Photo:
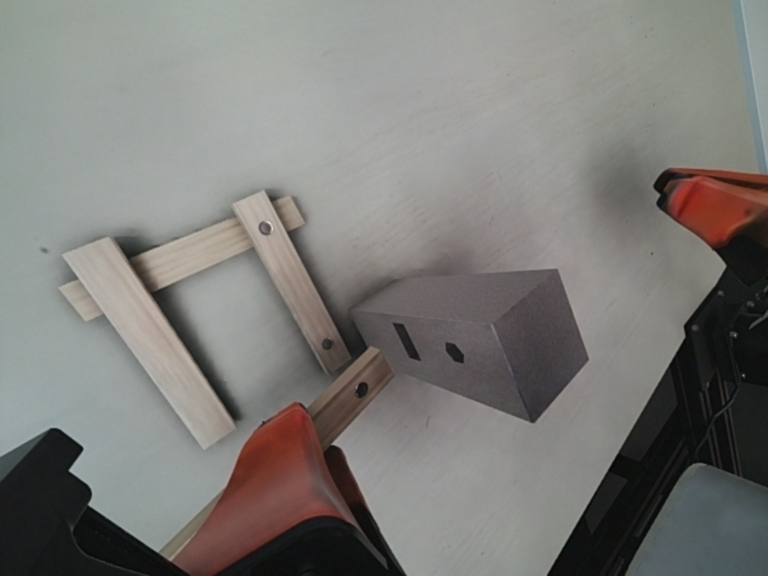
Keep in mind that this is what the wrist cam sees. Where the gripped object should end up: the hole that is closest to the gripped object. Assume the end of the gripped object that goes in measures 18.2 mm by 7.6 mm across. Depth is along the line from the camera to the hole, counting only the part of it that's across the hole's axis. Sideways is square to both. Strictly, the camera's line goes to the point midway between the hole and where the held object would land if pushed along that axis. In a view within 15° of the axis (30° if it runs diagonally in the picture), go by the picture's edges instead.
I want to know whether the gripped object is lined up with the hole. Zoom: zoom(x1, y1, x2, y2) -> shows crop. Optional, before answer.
zoom(260, 280, 460, 480)
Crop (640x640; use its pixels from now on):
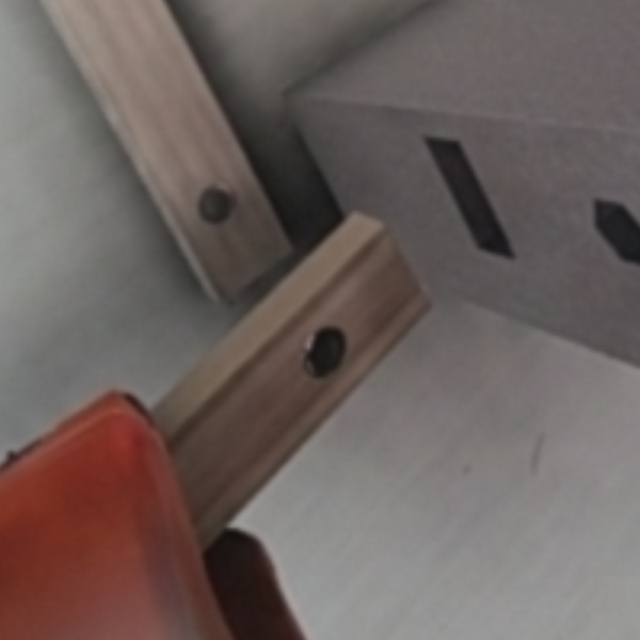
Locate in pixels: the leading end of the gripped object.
[394, 258]
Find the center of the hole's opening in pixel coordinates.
[469, 197]
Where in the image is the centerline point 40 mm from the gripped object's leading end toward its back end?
[197, 460]
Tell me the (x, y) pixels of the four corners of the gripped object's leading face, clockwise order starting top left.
[354, 210], [384, 222], [433, 306], [403, 292]
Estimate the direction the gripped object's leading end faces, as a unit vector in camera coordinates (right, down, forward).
[0.67, -0.59, 0.44]
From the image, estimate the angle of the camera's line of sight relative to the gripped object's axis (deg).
72°
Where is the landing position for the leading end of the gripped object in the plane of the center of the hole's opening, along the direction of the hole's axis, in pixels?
[465, 204]
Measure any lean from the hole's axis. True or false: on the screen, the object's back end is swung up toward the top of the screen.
False
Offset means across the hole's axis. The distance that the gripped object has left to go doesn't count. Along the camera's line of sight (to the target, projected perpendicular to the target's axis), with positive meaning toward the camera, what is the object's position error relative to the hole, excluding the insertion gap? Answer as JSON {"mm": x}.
{"mm": -3}
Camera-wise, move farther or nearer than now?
Nearer
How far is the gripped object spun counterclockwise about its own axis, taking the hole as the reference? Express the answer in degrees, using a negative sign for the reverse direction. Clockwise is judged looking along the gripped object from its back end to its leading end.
-11
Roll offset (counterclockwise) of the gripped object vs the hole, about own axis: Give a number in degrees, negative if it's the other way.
-11
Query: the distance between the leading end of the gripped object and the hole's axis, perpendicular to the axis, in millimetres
3 mm
